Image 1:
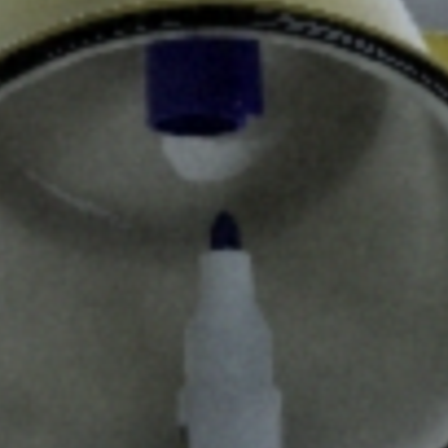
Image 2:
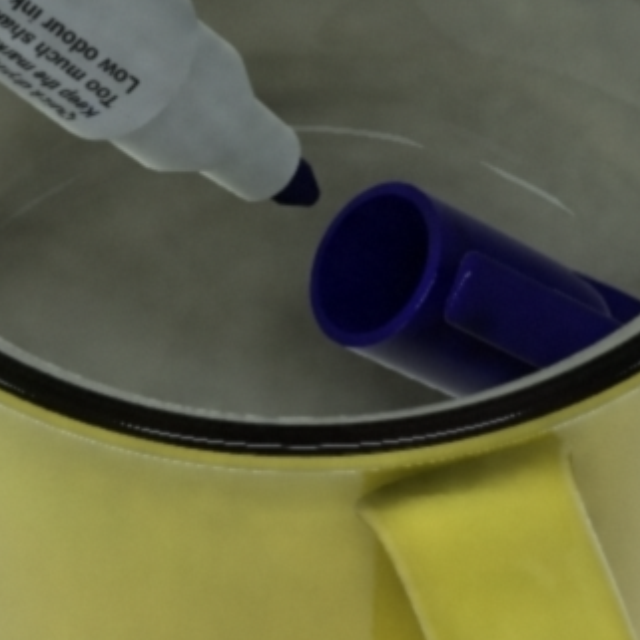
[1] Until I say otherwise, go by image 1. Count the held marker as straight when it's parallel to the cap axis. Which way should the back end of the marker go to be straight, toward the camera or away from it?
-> Away from the camera, by 8.8°.
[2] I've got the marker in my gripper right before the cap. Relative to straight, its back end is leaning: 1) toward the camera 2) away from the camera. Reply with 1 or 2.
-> 1
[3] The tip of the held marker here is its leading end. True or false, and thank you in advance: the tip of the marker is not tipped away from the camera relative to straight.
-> False
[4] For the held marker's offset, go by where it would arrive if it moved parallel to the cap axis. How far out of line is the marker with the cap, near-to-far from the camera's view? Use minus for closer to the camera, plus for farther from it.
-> -5.9 mm
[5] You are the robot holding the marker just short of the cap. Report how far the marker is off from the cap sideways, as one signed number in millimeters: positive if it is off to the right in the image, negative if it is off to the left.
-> +3.8 mm
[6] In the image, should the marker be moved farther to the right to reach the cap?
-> No
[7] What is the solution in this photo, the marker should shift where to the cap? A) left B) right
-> A
